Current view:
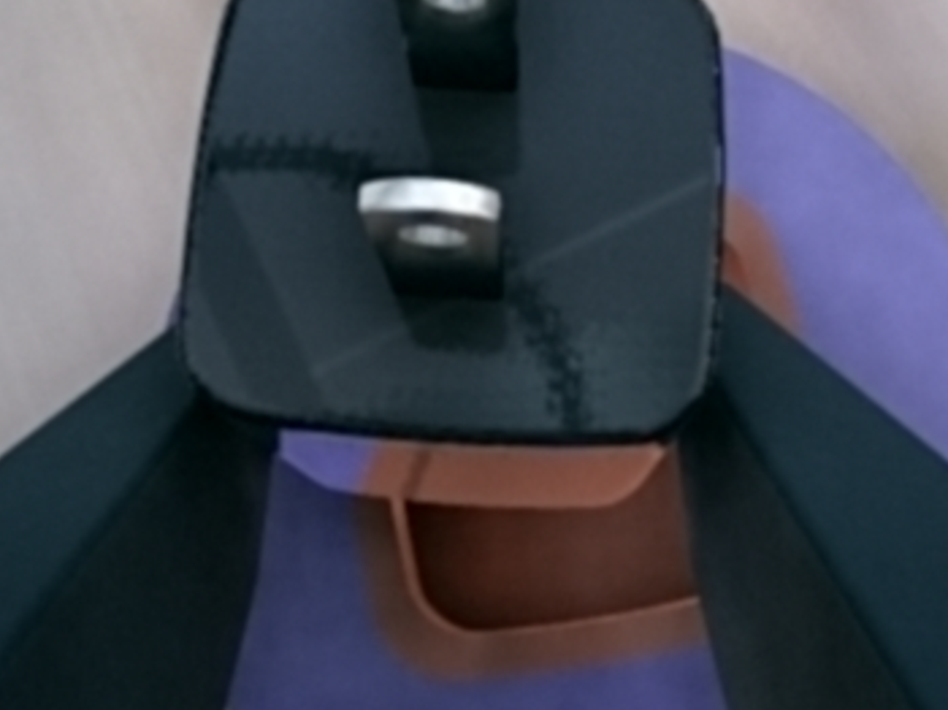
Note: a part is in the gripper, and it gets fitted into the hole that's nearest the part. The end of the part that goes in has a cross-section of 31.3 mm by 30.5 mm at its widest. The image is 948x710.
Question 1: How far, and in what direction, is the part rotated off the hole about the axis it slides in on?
13 degrees clockwise

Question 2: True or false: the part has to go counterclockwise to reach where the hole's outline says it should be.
True.

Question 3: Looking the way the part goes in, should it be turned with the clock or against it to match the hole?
Against it

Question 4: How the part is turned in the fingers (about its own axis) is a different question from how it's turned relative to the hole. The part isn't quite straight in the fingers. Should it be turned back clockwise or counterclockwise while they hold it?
It should be turned back counterclockwise, 6 degrees.

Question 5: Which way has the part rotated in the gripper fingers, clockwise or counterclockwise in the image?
Clockwise

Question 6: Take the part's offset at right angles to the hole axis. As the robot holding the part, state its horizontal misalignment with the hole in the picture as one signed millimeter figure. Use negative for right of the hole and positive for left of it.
+8.7 mm

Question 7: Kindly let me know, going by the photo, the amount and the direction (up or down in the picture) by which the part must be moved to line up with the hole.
Down, 7.4 mm
